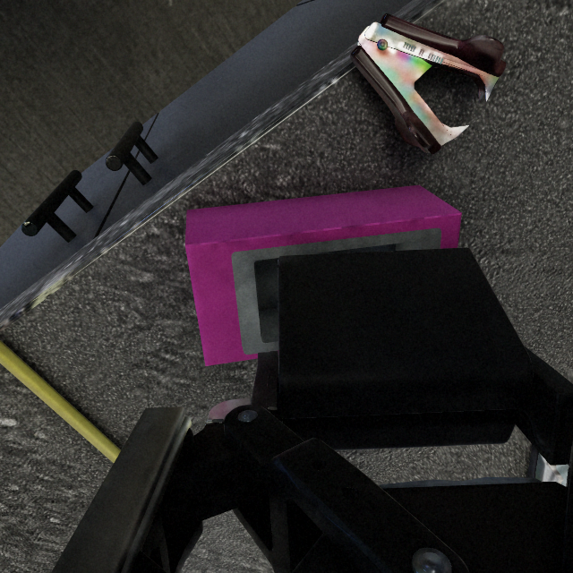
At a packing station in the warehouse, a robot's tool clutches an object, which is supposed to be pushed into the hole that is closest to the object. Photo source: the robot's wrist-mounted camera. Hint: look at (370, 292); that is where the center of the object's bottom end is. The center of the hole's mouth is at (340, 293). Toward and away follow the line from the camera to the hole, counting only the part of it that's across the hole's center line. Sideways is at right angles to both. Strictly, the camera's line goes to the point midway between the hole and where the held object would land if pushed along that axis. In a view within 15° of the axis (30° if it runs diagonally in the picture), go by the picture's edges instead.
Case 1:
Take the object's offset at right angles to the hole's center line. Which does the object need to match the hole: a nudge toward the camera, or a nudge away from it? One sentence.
It needs a nudge away from the camera.
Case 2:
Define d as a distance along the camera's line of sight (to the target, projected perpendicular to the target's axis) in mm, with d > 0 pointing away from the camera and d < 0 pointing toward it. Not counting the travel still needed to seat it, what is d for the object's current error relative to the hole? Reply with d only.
-4.8
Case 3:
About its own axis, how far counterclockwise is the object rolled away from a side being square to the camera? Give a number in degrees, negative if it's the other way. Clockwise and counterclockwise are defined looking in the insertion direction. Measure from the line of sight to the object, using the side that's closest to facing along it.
-15
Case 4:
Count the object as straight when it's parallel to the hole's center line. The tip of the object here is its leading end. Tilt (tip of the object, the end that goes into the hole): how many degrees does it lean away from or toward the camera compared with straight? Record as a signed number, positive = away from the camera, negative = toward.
-6°
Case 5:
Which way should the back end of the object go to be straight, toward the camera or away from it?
Toward the camera, by 6°.
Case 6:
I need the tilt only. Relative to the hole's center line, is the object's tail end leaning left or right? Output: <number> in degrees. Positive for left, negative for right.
+13
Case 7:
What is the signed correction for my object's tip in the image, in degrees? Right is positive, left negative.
-13°
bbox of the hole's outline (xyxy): [253, 240, 422, 343]
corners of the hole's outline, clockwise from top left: (253, 260), (422, 240), (415, 321), (261, 343)
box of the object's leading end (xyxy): [277, 246, 471, 333]
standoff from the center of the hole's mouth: 19.0 mm
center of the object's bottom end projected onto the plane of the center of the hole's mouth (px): (356, 272)
